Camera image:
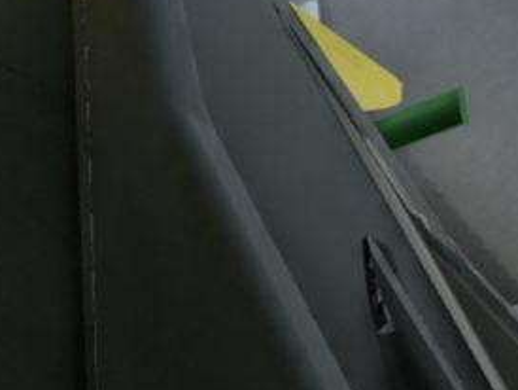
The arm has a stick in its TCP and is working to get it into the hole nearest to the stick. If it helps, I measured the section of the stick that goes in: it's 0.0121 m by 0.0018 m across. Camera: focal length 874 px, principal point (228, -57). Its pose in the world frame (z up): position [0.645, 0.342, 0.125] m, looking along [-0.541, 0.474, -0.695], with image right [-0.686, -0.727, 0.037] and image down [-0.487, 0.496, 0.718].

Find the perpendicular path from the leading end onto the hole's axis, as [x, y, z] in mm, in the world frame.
[0.0, -0.1, 0.1]
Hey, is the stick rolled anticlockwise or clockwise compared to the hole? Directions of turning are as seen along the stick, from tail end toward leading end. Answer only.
Clockwise
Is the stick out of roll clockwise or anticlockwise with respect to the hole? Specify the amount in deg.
Clockwise, 12 degrees
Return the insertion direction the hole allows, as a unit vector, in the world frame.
[-1.00, 0.00, 0.00]
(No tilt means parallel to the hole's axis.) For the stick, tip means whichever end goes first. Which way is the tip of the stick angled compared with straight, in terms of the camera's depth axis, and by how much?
Away from the camera, 12°
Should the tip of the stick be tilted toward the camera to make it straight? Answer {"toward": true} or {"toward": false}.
{"toward": true}
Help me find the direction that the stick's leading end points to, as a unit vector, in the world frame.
[-0.98, 0.12, -0.17]
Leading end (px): (370, 102)
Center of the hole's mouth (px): (407, 126)
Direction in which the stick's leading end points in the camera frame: [0.58, 0.42, 0.70]
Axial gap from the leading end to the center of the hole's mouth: 7.6 mm
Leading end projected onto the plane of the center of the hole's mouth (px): (407, 126)
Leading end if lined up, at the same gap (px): (371, 102)
